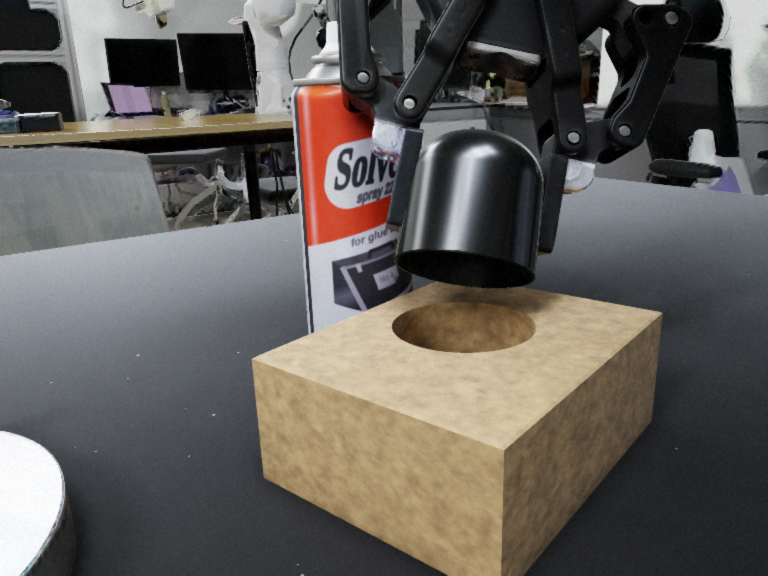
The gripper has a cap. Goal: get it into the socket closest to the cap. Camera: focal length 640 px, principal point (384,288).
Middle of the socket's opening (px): (463,324)
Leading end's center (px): (463,271)
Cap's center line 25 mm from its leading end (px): (471,208)
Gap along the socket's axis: 22 mm
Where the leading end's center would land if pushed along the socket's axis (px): (463,325)
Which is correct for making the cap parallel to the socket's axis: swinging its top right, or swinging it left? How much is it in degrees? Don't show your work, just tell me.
Left, 7 deg
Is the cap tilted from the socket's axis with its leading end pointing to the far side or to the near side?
Near side
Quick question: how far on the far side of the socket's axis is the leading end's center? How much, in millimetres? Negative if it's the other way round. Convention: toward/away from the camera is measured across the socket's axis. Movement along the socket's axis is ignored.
0
